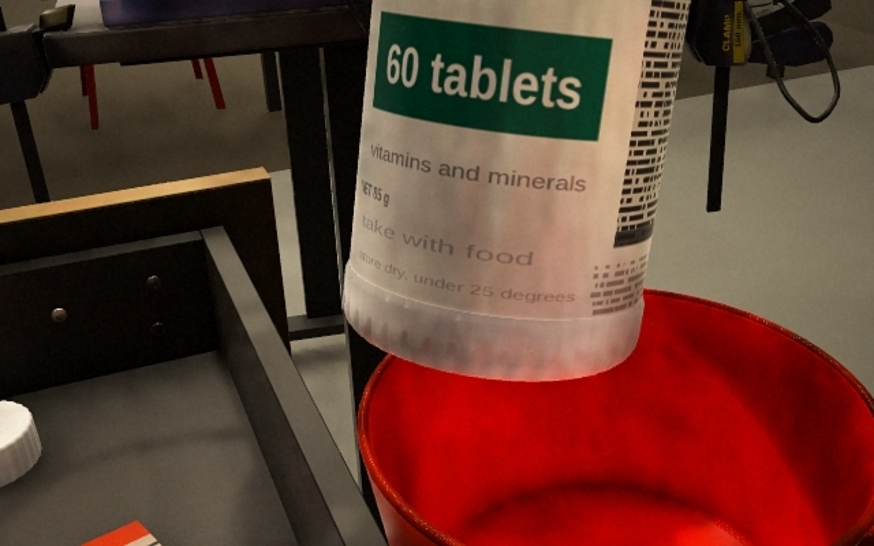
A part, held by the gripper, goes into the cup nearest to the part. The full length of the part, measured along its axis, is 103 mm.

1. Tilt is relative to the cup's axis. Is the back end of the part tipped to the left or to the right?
right
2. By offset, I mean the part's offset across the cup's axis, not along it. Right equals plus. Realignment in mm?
23 mm
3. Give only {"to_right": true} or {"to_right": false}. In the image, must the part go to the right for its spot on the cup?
{"to_right": true}
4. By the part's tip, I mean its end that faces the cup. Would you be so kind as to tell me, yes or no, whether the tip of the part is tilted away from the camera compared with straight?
No
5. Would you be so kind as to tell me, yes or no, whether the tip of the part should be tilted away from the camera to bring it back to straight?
Yes
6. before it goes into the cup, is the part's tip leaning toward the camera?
yes
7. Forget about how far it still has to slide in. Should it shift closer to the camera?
Yes
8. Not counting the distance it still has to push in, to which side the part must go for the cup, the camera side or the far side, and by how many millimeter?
To the camera side, 5 mm.
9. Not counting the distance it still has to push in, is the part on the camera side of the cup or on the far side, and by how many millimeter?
On the far side, 5 mm.
